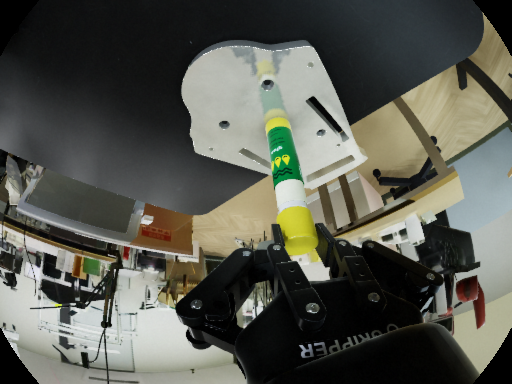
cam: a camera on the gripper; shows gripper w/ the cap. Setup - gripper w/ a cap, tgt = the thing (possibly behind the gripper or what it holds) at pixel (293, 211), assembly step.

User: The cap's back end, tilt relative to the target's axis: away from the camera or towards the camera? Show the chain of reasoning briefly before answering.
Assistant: If it were straight, the cap would be seen about 70° from end-on
It's seen about 52° from end-on
Its back end leans 70 - 52 = 18° towards the camera, so its leading end points away from the camera
Answer: towards
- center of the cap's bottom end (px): (294, 218)
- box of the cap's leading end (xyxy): [276, 205, 311, 228]
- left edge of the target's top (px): (279, 213)
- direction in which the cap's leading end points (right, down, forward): [-0.04, -0.68, 0.73]
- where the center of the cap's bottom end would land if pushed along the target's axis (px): (293, 210)
